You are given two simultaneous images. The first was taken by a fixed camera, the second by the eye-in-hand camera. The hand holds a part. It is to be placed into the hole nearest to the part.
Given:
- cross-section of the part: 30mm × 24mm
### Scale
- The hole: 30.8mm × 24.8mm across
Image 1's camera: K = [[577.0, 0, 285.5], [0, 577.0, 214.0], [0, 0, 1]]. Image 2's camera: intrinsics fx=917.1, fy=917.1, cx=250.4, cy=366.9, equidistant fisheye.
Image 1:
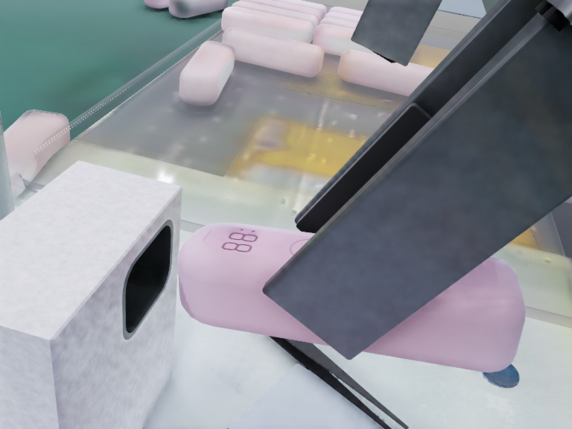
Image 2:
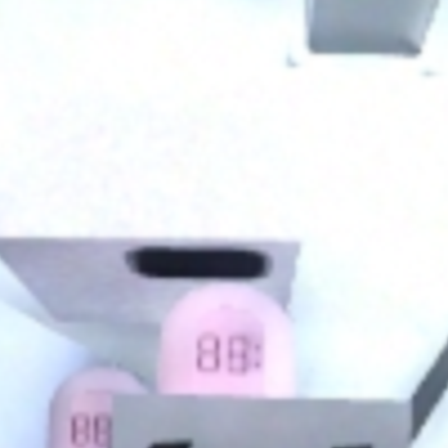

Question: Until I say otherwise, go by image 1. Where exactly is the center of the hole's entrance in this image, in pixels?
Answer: (149, 277)
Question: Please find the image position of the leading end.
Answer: (183, 266)
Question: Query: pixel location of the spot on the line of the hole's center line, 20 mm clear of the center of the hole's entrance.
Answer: (213, 295)
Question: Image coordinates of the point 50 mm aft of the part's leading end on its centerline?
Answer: (346, 291)
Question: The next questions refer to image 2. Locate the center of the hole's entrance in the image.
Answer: (198, 264)
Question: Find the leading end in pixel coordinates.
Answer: (227, 295)
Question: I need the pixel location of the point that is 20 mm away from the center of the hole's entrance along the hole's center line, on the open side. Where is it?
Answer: (195, 347)
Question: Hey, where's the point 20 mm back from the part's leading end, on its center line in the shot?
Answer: (225, 377)
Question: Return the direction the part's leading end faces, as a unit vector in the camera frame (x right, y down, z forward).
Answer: [0.02, -0.95, 0.30]
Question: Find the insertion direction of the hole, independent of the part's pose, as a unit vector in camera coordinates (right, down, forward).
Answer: [0.02, -0.99, 0.17]
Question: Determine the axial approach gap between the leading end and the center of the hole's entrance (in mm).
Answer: 7.8 mm
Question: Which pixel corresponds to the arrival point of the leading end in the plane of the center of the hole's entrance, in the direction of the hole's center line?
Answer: (228, 263)
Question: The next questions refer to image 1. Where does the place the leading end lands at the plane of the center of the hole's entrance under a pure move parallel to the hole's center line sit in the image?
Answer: (159, 260)
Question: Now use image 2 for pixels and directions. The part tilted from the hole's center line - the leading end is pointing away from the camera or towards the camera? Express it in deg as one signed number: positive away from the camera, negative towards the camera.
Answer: 8
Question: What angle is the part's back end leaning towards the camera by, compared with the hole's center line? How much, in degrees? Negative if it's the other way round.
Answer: 8
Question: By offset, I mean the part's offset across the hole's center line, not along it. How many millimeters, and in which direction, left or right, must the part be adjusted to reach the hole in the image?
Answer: 6.9 mm, left
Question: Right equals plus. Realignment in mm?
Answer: -6.9 mm
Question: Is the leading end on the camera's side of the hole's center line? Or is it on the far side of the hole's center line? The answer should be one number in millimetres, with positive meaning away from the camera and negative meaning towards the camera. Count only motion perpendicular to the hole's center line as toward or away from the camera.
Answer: -2.0
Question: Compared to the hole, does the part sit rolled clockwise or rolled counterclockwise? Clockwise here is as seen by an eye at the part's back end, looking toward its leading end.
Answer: clockwise
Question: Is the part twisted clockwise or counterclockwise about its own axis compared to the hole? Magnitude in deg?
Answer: clockwise, 5 deg
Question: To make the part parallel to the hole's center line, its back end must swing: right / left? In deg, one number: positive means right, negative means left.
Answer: 0
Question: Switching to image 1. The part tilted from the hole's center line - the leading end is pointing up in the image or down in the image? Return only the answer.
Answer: down
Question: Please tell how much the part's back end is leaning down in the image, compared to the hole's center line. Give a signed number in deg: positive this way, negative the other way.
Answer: -6
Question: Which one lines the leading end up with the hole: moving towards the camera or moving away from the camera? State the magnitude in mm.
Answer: towards, 4.2 mm
